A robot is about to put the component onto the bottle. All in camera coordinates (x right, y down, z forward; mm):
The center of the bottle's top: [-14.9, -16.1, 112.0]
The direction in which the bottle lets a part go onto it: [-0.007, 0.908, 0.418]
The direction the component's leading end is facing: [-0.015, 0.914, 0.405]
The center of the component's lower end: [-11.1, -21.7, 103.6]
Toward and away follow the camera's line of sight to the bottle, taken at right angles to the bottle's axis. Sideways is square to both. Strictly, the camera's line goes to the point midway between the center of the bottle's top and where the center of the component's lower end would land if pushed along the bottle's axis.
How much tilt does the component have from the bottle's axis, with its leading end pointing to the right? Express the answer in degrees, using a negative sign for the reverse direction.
-1
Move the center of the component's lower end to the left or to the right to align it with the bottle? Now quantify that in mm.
3.1 mm left
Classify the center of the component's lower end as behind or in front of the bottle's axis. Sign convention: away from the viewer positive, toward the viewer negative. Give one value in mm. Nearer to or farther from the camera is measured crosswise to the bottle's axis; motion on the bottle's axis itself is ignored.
-5.6
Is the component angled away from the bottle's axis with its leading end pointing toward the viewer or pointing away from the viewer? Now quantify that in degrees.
1° toward
